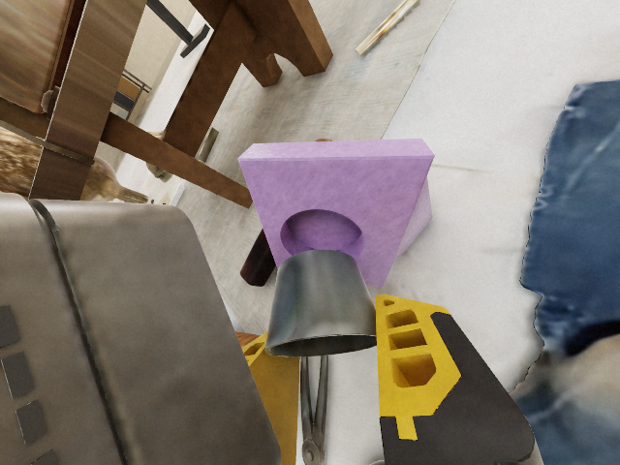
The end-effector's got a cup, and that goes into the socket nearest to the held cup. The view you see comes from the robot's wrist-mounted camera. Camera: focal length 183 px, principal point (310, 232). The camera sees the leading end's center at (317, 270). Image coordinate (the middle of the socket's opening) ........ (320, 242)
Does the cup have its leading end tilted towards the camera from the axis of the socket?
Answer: Yes
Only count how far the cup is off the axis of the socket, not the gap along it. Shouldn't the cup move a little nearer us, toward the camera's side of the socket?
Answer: Yes
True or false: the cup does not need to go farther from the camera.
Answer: True
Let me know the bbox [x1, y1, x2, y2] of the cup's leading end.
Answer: [277, 247, 356, 286]
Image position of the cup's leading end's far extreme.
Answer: (314, 286)
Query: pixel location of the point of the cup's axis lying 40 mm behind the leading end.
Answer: (325, 339)
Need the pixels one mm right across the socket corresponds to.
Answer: 1.4
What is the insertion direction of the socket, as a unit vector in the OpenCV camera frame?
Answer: [0.17, -0.70, 0.69]
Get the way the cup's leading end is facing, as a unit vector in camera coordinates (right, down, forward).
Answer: [-0.07, -0.76, 0.64]
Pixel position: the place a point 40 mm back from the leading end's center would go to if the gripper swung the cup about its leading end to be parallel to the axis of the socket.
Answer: (306, 337)
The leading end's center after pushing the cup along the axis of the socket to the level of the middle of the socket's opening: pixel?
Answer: (320, 249)
